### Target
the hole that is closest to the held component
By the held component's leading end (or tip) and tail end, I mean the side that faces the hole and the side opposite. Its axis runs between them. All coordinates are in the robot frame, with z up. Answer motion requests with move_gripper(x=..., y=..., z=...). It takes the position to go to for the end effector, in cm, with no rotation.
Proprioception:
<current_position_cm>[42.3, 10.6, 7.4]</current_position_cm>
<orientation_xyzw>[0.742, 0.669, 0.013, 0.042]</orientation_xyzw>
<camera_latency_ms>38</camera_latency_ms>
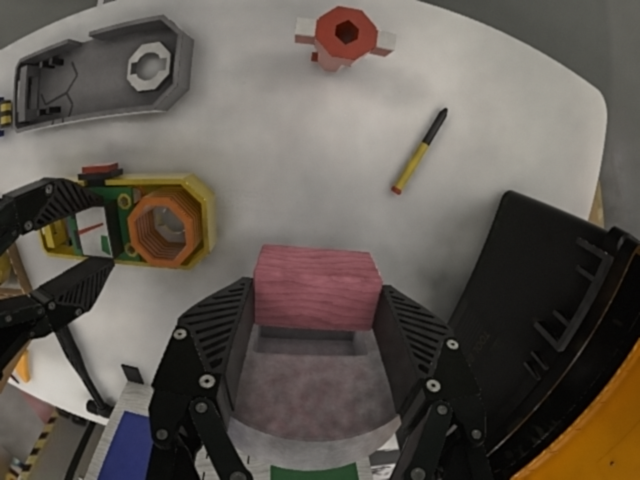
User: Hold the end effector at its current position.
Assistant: move_gripper(x=42.3, y=10.6, z=7.4)
